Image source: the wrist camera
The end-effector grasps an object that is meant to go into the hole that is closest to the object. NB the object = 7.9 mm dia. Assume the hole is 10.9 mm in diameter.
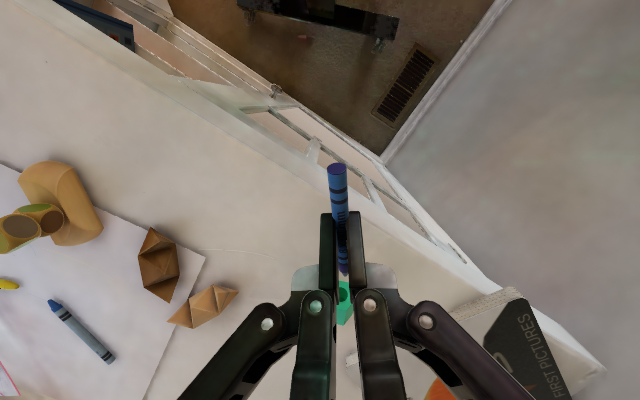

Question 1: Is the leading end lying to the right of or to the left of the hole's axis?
right
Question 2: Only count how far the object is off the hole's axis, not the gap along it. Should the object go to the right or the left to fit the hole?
It should go to the left.
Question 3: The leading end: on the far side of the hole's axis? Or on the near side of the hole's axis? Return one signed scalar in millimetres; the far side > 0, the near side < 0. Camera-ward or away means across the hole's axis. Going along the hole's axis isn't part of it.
0
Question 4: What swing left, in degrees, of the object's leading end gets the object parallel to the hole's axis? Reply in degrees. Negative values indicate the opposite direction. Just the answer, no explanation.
6
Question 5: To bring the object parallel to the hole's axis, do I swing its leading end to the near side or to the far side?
far side
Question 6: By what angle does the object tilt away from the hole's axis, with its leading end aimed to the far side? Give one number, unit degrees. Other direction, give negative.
-5
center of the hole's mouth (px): (340, 294)
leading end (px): (345, 275)
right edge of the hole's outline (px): (347, 295)
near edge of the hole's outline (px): (339, 301)
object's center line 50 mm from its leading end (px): (341, 225)
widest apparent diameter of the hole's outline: 15 px
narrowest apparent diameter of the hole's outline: 14 px
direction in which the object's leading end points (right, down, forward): [0.11, 0.70, 0.71]
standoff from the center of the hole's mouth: 36 mm
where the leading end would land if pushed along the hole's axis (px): (342, 294)
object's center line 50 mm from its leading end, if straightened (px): (350, 234)
